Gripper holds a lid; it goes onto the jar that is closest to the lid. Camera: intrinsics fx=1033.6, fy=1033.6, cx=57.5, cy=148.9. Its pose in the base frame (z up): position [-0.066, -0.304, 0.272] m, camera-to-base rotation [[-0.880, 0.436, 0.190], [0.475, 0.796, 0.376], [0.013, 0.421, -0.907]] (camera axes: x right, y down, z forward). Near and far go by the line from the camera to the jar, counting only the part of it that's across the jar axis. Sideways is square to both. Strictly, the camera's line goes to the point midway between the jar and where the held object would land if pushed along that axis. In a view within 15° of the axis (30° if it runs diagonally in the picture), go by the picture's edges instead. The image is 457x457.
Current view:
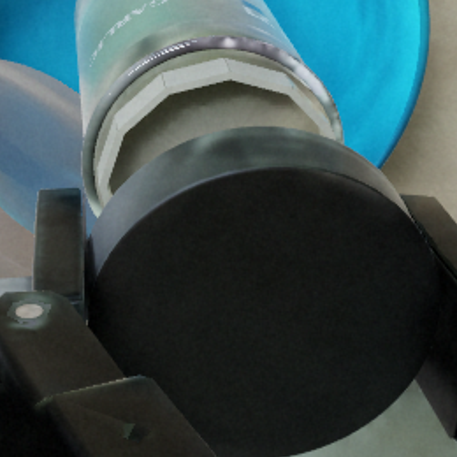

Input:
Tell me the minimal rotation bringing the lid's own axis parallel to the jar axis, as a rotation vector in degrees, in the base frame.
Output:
[0, 0, 0]
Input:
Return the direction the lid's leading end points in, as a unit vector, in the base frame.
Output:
[0.00, -0.01, -1.00]
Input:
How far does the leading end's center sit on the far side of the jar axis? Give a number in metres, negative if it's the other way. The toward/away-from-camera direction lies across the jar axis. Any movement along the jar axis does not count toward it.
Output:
-0.002
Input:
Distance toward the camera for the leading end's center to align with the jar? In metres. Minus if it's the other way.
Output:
-0.002
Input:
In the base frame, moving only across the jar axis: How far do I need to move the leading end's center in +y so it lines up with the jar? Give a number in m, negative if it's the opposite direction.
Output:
0.002
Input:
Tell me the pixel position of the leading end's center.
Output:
(247, 277)
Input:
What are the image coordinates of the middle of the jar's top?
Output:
(221, 186)
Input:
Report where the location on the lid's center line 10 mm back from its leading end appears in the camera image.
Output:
(260, 315)
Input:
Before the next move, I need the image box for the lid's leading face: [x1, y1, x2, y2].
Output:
[81, 125, 414, 409]
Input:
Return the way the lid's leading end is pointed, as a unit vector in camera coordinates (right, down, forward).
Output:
[-0.01, -0.43, 0.90]
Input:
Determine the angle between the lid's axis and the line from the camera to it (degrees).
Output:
34 degrees
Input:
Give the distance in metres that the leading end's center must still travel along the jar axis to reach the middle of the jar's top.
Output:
0.034 m
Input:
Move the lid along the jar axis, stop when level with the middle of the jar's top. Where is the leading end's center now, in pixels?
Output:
(213, 176)
